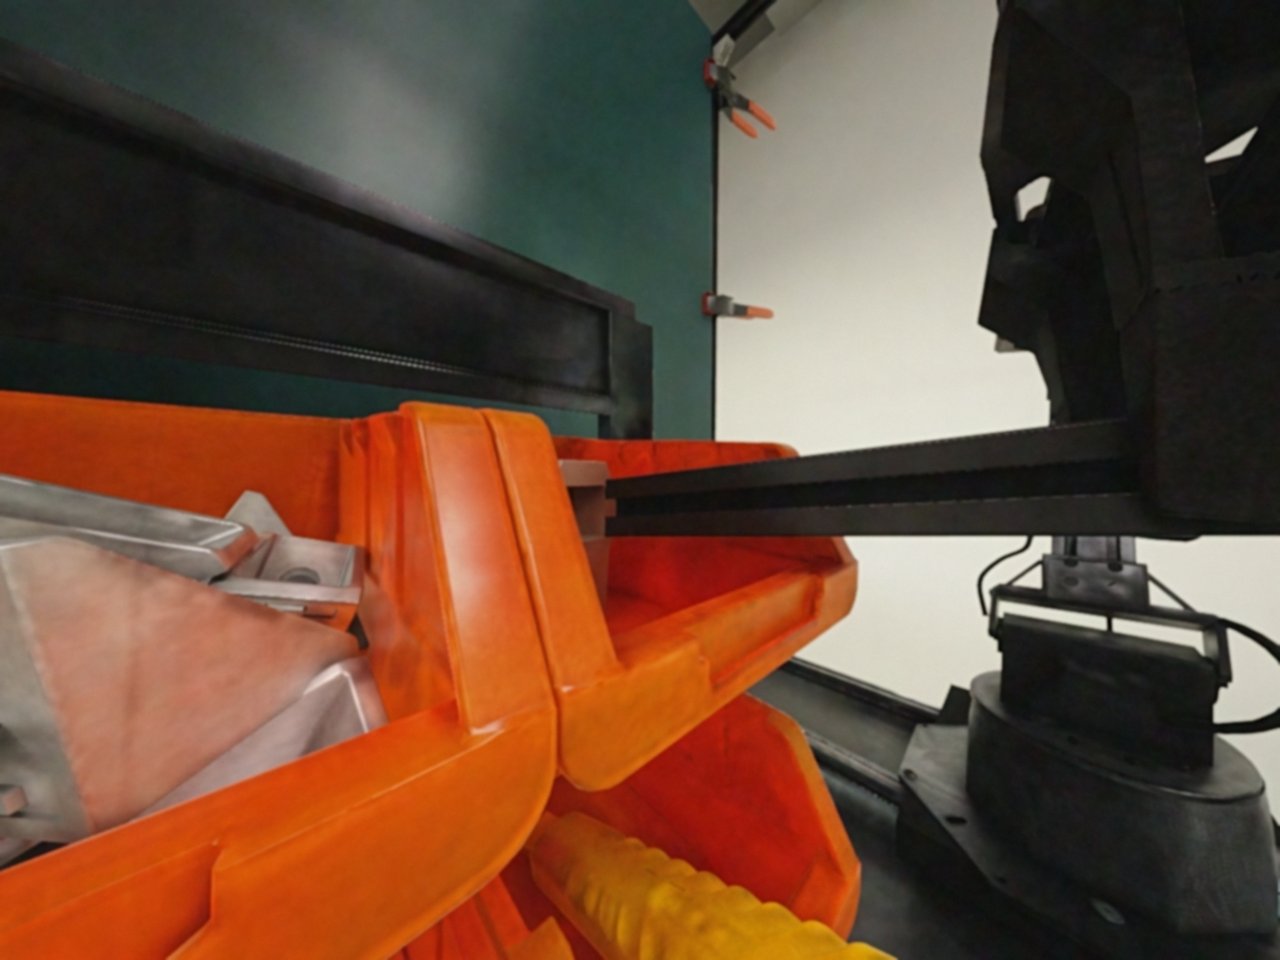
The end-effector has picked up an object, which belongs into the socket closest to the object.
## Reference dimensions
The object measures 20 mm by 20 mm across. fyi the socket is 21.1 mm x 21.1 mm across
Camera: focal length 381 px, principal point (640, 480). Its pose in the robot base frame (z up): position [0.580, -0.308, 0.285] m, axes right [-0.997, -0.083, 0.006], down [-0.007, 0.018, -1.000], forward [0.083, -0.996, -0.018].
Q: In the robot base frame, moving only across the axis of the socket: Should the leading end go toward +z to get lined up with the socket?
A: No
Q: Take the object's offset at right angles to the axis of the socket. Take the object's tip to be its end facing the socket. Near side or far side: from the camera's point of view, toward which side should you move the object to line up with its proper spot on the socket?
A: Near side
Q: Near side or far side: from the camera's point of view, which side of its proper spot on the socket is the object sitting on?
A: Far side
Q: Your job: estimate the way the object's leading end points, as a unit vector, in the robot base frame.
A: [0.85, -0.52, -0.11]
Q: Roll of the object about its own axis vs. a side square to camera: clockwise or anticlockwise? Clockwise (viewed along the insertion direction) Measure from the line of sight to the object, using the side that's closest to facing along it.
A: Clockwise
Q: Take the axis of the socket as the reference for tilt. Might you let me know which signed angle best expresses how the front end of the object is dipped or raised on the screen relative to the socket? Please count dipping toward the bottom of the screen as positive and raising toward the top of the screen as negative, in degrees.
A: +6°
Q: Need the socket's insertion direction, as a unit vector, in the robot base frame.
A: [0.85, -0.53, 0.00]
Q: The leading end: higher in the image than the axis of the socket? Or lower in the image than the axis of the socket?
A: Higher
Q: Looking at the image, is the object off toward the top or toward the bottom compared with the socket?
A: It's off toward the top of the image.
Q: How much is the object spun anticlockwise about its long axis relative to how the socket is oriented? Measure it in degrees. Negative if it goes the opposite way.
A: -7
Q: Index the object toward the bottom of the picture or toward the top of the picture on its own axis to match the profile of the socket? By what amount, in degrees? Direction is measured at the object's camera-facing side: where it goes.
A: 7° down
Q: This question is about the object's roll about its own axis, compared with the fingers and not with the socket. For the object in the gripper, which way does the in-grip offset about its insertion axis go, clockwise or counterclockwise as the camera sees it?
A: counterclockwise
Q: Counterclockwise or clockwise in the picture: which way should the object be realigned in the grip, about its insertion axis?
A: clockwise
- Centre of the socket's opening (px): (585, 513)
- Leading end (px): (623, 509)
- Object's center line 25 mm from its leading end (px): (683, 506)
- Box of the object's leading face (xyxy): [604, 478, 639, 537]
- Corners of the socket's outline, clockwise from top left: (564, 486), (604, 485), (604, 538), (563, 545)
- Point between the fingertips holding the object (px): (1170, 505)
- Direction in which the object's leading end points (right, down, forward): [-0.80, 0.09, 0.59]
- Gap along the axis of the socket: 15 mm
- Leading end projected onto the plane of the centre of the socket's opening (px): (593, 507)
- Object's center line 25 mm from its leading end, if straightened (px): (683, 514)
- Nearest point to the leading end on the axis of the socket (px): (615, 516)
